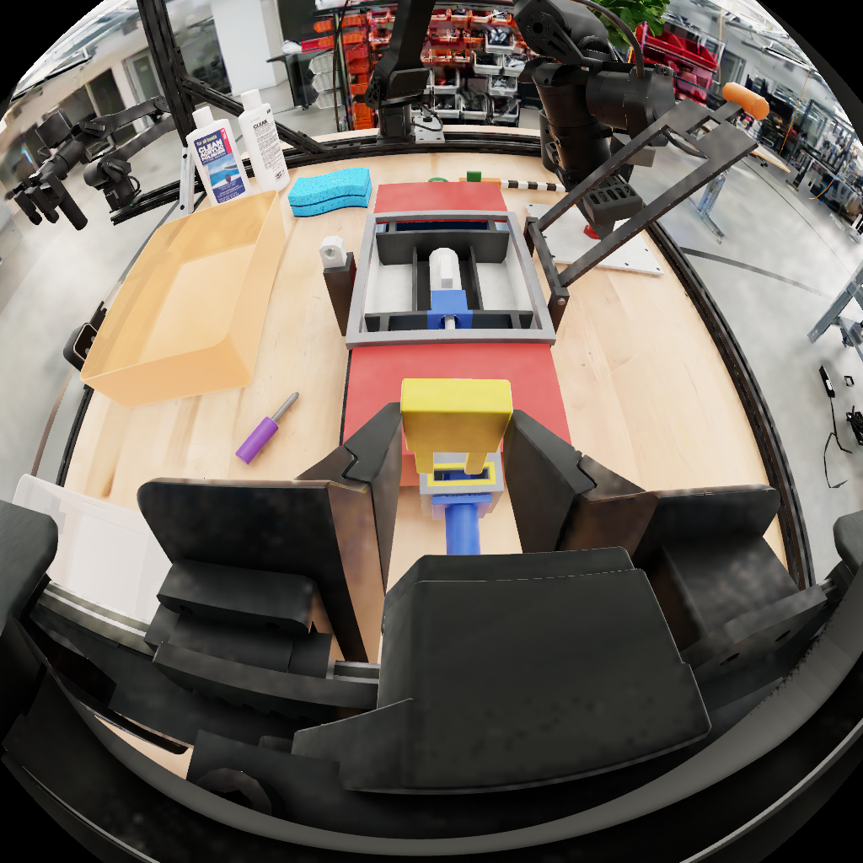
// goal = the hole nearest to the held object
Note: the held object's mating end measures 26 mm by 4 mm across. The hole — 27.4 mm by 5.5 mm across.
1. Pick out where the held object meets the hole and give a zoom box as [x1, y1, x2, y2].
[290, 340, 520, 570]
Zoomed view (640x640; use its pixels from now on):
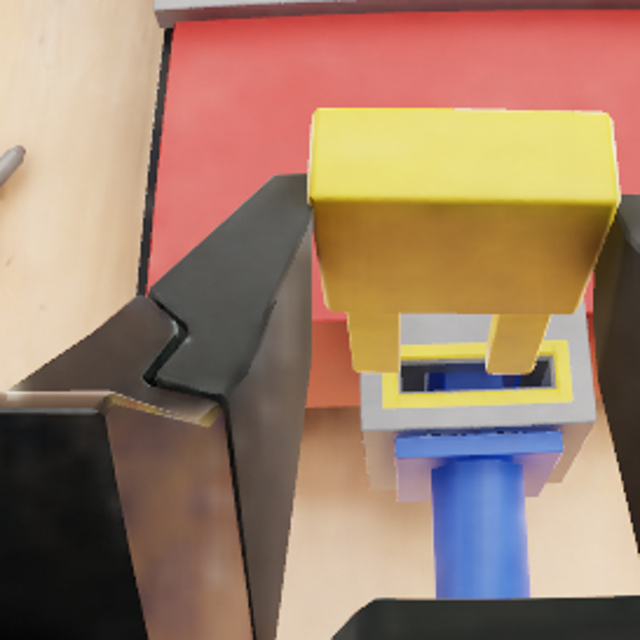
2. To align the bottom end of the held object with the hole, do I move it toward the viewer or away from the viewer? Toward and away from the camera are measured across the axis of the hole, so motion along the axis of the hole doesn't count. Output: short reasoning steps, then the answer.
Lower end at [442, 369], hole at [476, 373]
Gap along the axis ≈ 30.1 mm
Pushed straight in, it lands at [437, 428]
Its miss has a component of 58.9 px toward the viewer
Scale that way ≈ 5.32 px/mm
Offset = 58.9 / 5.32 = 11.1 mm
Answer: Away
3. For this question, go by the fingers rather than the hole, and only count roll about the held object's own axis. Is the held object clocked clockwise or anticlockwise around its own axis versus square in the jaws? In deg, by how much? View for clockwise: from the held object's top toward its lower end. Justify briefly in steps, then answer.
Across its lower end, its midline runs from [359, 368] to [524, 369]
Square in the fingers, that would run from [359, 368] to [524, 369]
So it's rolled about 0°
Answer: 0°
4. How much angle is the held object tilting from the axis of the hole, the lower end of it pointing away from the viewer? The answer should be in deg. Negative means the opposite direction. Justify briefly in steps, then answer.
If it were straight, the held object would be seen about 20° from end-on
It's seen about 20° from end-on
Its top leans 20 - 20 = 0°
Answer: 0
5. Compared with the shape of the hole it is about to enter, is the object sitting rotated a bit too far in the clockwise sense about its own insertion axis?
Yes
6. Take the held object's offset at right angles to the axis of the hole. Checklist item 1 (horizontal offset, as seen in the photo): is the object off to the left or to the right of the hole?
Left
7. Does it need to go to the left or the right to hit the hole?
right
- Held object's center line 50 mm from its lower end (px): [459, 206]
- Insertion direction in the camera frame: [0.01, 0.45, 0.89]
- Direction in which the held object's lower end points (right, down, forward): [0.01, 0.44, 0.90]
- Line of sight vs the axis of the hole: 20°
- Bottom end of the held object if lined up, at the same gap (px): [488, 306]
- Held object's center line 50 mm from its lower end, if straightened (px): [455, 204]
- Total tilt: 1°
